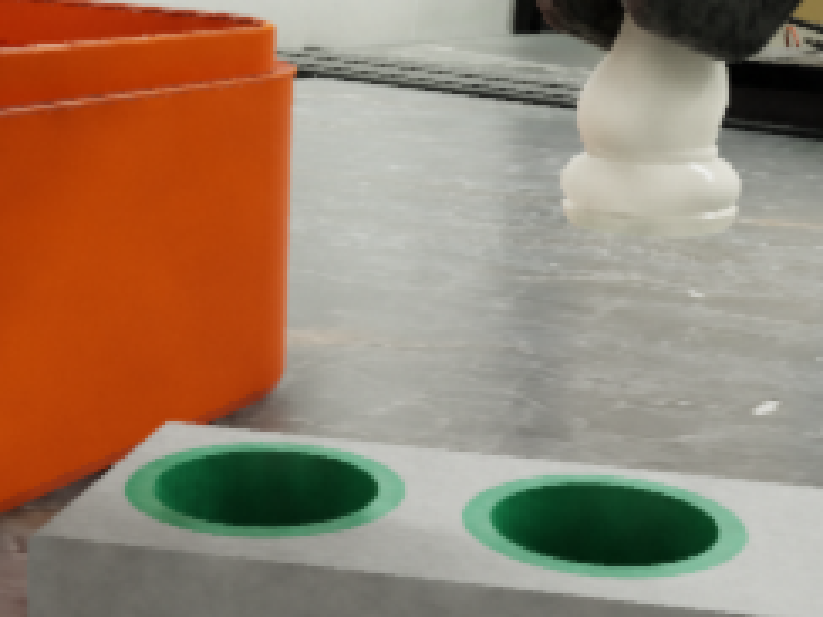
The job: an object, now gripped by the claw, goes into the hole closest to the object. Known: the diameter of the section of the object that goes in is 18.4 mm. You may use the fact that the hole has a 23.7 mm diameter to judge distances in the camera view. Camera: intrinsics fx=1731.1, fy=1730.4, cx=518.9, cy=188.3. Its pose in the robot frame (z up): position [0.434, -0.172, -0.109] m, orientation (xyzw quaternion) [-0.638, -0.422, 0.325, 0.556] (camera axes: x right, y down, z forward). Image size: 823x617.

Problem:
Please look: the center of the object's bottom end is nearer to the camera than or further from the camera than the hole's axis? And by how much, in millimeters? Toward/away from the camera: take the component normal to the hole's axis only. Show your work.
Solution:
Leading end at (648, 222), hole at (604, 522)
Gap along the axis ≈ 30.7 mm
Pushed straight in, it lands at (629, 506)
Its miss has a component of 18.0 px further from the camera
Scale that way ≈ 3.35 px/mm
Offset = 18.0 / 3.35 = 5.4 mm
Final answer: 5.4 mm further
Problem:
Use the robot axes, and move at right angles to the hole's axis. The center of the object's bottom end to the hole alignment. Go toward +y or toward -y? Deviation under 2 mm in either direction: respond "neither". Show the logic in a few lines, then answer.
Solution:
Move to the right ≈ -2.4 mm, along [0.50, 0.86, 0.00]
Move further from the camera ≈ -5.4 mm, along [-0.86, 0.50, 0.00]
y: -2.4 × 0.86 + -5.4 × 0.5 = -4.8 mm
Final answer: -y
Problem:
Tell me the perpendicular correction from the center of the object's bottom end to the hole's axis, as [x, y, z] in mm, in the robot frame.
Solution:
[3.4, -4.8, 0.0]
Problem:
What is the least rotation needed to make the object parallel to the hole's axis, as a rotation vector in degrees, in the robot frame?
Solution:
[-1, 1, 0]
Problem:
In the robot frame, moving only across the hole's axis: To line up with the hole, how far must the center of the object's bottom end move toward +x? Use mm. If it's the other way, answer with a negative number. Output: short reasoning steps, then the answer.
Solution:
Move to the right ≈ -2.4 mm, along [0.50, 0.86, 0.00]
Move further from the camera ≈ -5.4 mm, along [-0.86, 0.50, 0.00]
x: -2.4 × 0.5 + -5.4 × -0.86 = 3.4 mm
Final answer: 3.4
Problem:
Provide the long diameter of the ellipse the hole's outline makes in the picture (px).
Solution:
230
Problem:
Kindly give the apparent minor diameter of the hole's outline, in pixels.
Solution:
82
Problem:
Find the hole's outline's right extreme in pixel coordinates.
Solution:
(719, 531)
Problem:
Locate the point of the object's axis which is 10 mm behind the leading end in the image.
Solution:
(652, 125)
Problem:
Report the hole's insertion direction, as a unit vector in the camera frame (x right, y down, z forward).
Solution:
[-0.06, 0.98, 0.17]
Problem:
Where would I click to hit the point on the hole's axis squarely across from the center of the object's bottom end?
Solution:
(624, 230)
